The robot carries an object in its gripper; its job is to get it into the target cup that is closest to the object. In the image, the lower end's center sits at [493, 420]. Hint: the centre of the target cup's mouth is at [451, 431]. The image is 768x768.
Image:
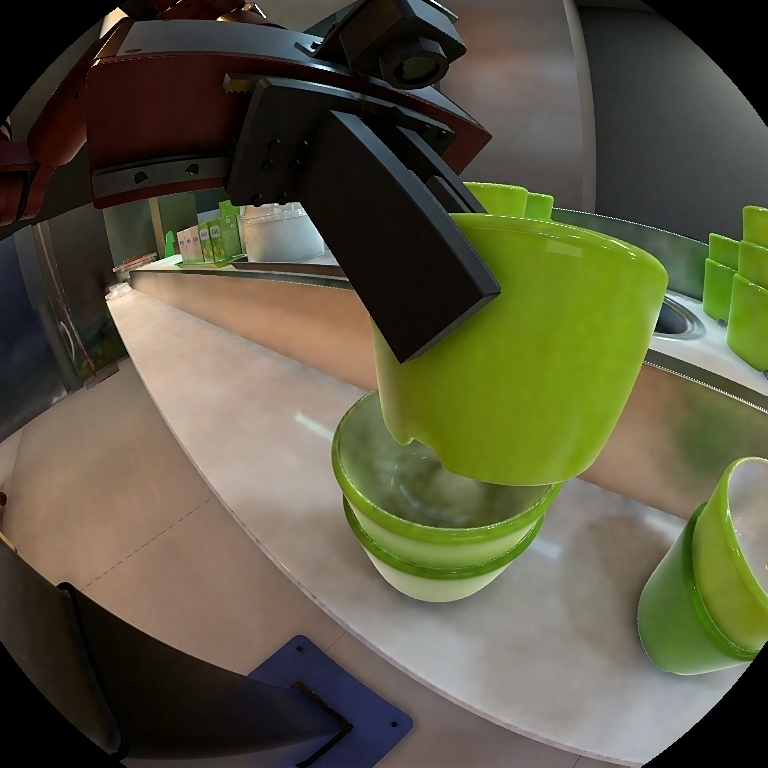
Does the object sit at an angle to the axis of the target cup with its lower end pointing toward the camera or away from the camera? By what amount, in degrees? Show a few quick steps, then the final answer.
If it were straight, the object would be seen about 52° from end-on
It's seen about 66° from end-on
Its upper end leans 66 - 52 = 14° away from the camera, so its lower end points toward the camera
So: toward, 14°

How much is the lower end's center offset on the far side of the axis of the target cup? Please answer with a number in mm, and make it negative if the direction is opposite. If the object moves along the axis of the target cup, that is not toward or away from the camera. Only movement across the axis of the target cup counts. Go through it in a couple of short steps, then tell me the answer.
Lower end at [493, 420], target cup at [451, 431]
Gap along the axis ≈ 13.7 mm
Pushed straight in, it lands at [488, 444]
Its miss has a component of 8.8 px toward the camera
Scale that way ≈ 1.49 px/mm
Offset = 8.8 / 1.49 = 5.9 mm
So: -5.9

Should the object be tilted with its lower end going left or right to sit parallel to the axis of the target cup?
right

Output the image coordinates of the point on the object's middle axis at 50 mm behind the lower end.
[511, 297]

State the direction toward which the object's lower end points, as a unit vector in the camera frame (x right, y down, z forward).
[-0.05, 0.94, 0.34]

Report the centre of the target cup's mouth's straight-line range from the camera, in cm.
14.7 cm

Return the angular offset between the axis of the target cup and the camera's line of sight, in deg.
49°

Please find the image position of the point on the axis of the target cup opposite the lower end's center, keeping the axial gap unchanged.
[453, 407]
